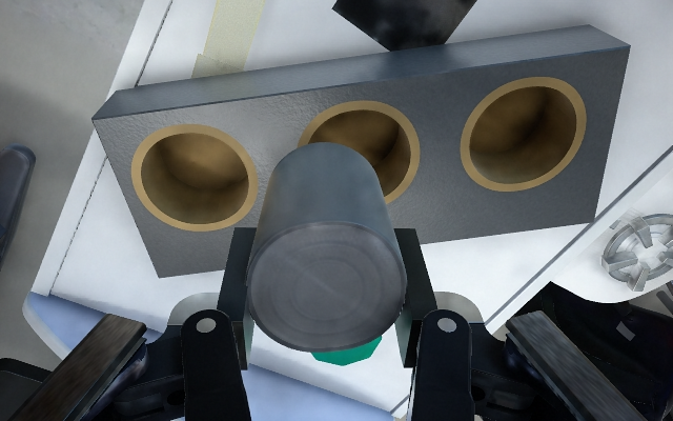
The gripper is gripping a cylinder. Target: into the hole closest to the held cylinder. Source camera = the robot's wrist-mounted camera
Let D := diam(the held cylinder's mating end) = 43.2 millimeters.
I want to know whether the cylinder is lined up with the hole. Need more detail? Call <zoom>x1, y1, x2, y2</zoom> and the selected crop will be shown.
<zoom>200, 20, 510, 330</zoom>
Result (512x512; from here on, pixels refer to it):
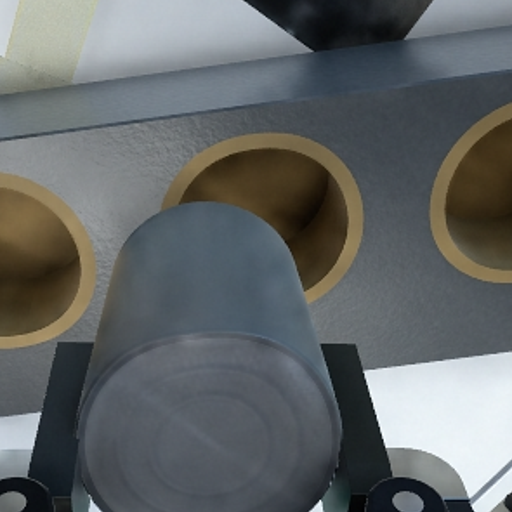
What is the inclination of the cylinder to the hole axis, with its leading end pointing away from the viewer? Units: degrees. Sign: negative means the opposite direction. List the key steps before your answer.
If it were straight, the cylinder would be seen about 32° from end-on
It's seen about 25° from end-on
Its rear end leans 32 - 25 = 7° toward the viewer, so its leading end points away from the viewer
Answer: 7
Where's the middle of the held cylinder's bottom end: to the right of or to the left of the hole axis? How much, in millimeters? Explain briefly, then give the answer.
Leading end at [204, 289], hole at [261, 230]
Gap along the axis ≈ 22.7 mm
Pushed straight in, it lands at [201, 241]
Its miss has a component of 60.4 px to the left
Scale that way ≈ 3.97 px/mm
Offset = 60.4 / 3.97 = 15.2 mm
Answer: left, 15.2 mm
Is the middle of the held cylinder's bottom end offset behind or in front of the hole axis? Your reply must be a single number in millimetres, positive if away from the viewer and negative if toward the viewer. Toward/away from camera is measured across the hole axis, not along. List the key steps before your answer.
Leading end at [204, 289], hole at [261, 230]
Gap along the axis ≈ 22.7 mm
Pushed straight in, it lands at [201, 241]
Its miss has a component of 3.8 px away from the viewer
Scale that way ≈ 3.51 px/mm
Offset = 3.8 / 3.51 = 1.1 mm
Answer: 1.1
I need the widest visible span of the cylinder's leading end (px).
187 px
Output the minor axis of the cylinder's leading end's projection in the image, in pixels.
169 px
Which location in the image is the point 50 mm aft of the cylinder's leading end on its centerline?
[208, 409]
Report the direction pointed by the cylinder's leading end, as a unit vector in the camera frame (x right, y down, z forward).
[-0.03, -0.45, 0.89]
